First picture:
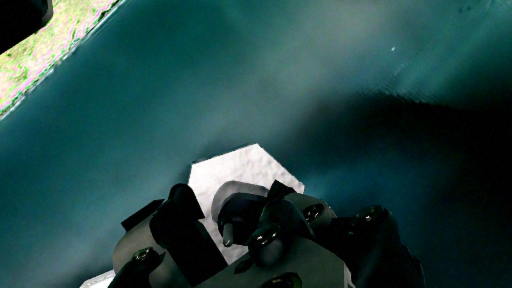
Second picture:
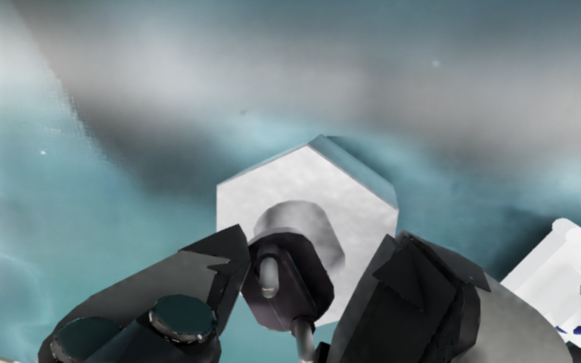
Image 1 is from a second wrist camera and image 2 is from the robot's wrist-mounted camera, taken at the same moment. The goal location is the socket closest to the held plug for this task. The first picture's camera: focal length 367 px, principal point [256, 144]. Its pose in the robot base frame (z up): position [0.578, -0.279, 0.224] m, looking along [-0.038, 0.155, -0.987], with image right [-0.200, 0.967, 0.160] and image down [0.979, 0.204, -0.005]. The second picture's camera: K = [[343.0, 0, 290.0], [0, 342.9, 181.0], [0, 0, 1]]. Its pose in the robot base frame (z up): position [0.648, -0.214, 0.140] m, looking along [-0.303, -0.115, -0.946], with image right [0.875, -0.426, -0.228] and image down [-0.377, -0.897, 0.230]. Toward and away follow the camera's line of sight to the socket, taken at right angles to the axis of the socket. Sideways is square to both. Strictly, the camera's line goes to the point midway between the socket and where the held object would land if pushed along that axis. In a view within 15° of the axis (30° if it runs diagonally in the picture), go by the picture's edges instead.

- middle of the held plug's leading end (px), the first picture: [248, 216]
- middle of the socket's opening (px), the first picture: [243, 209]
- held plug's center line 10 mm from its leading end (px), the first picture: [249, 226]
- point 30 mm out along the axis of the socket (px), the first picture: [251, 220]
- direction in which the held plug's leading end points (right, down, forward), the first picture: [-0.05, -0.27, 0.96]
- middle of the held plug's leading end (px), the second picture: [284, 274]
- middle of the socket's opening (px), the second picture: [298, 246]
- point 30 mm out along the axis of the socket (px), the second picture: [274, 293]
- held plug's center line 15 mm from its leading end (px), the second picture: [286, 299]
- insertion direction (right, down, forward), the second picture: [0.23, -0.23, 0.95]
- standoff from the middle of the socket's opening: 20.0 mm
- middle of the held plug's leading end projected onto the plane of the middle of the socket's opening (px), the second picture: [298, 246]
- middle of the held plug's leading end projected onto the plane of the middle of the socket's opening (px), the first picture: [243, 209]
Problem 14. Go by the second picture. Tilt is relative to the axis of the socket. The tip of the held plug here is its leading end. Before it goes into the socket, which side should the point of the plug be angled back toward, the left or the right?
It should be angled back toward the right.
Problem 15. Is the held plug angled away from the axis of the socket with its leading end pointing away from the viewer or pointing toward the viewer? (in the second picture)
away
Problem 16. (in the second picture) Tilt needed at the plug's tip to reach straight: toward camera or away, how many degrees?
Toward, 12°
